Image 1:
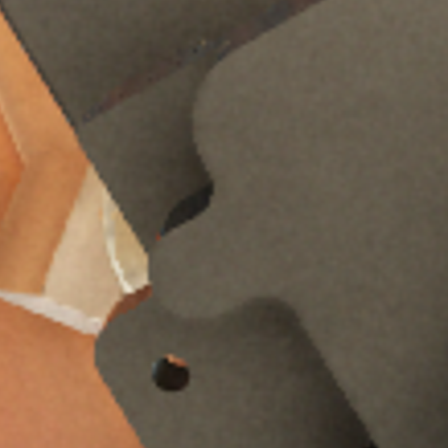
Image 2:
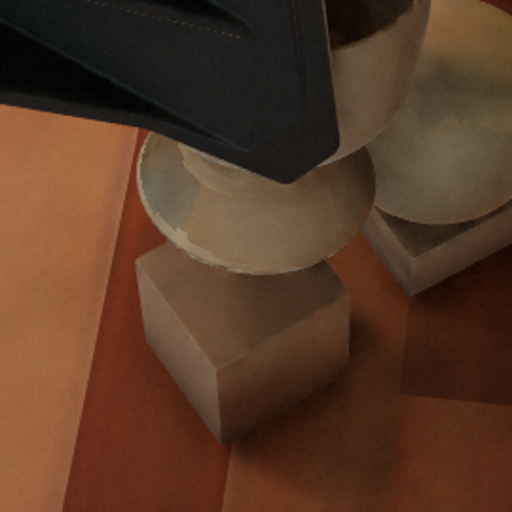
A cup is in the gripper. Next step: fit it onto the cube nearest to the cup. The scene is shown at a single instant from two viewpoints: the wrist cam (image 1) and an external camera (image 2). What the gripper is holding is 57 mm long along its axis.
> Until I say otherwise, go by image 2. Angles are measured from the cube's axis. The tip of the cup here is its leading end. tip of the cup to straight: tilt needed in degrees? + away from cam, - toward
+5.4°
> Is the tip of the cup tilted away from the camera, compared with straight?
No
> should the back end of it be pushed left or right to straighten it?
left
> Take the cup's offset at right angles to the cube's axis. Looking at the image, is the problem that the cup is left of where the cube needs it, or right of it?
It's right of it.
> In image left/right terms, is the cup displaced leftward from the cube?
No
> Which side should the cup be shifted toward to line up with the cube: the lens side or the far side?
the lens side
